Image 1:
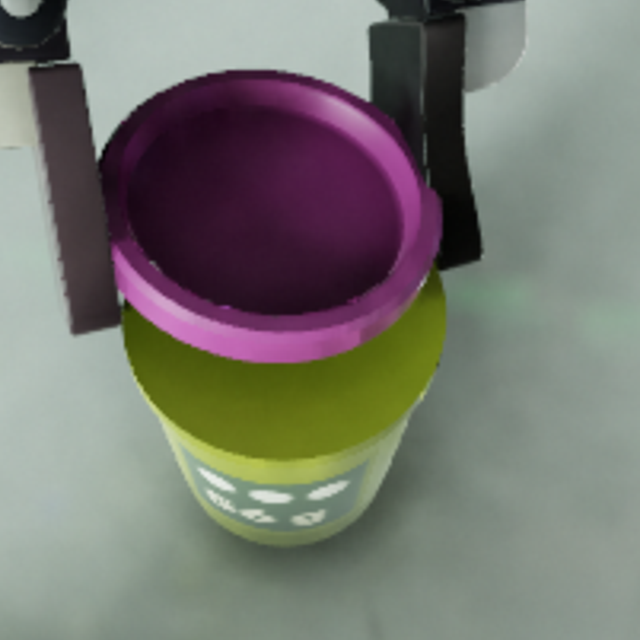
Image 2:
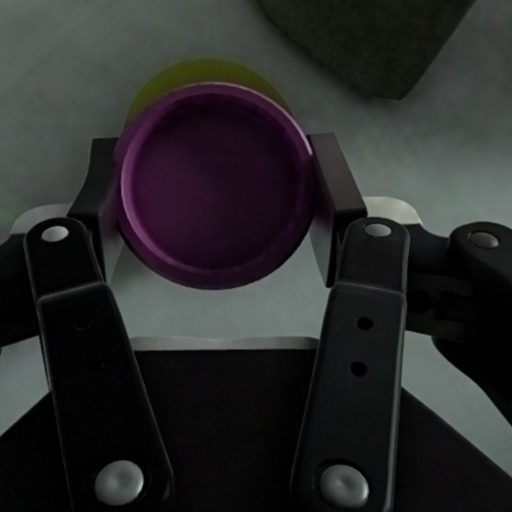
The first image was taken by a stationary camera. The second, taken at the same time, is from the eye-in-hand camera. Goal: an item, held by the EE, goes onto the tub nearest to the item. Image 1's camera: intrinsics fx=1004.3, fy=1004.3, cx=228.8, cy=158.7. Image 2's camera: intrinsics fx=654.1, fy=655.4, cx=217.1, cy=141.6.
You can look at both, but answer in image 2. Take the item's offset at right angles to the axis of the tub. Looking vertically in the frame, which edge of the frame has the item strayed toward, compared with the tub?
The bottom edge
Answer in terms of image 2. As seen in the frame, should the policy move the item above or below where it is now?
Above
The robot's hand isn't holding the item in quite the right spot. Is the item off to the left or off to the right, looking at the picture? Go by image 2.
It's off to the left.
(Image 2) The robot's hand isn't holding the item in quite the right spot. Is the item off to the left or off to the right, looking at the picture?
It's off to the left.
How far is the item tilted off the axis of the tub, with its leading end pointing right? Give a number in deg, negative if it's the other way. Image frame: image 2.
10
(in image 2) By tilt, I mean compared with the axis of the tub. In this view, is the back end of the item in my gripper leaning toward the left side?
Yes
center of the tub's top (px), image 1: (281, 303)
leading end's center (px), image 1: (263, 214)
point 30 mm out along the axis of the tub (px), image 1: (270, 177)
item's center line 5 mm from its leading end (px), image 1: (267, 192)
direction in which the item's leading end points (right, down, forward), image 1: [-0.08, 0.66, 0.75]
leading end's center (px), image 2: (213, 185)
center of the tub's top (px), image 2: (213, 143)
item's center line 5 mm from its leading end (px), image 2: (213, 181)
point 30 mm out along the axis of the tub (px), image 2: (238, 107)
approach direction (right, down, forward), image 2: [-0.19, 0.26, 0.95]
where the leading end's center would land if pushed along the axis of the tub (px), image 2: (209, 189)
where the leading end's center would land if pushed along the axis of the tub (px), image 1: (265, 234)
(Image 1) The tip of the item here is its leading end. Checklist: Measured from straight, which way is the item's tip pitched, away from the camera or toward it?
The tip is pitched 2° toward the camera.
